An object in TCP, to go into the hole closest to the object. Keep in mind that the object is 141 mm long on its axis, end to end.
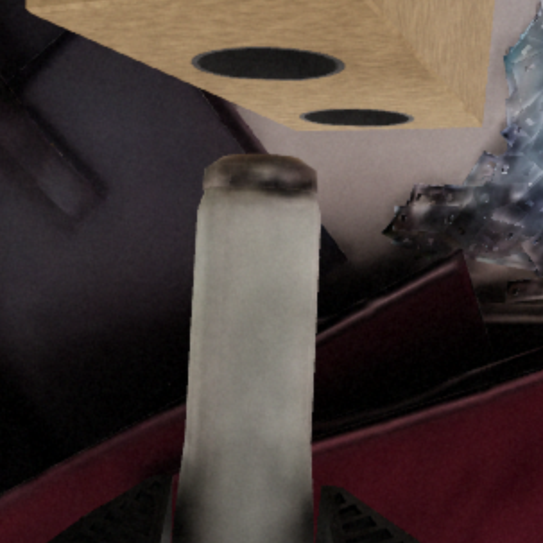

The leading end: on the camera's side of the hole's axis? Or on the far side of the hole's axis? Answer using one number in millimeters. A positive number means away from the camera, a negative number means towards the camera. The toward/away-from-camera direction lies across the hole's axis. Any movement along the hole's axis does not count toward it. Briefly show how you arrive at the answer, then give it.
Leading end at (261,159), hole at (267,65)
Gap along the axis ≈ 19.8 mm
Pushed straight in, it lands at (267,58)
Its miss has a component of 7.3 px towards the camera
Scale that way ≈ 1.11 px/mm
Offset = 7.3 / 1.11 = 6.6 mm
Answer: -6.6
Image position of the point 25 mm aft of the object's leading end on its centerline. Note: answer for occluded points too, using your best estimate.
(255,281)
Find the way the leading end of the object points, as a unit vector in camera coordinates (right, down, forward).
[0.04, -0.99, -0.12]
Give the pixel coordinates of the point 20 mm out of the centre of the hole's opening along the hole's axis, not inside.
(261,163)
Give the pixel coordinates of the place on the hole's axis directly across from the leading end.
(261,162)
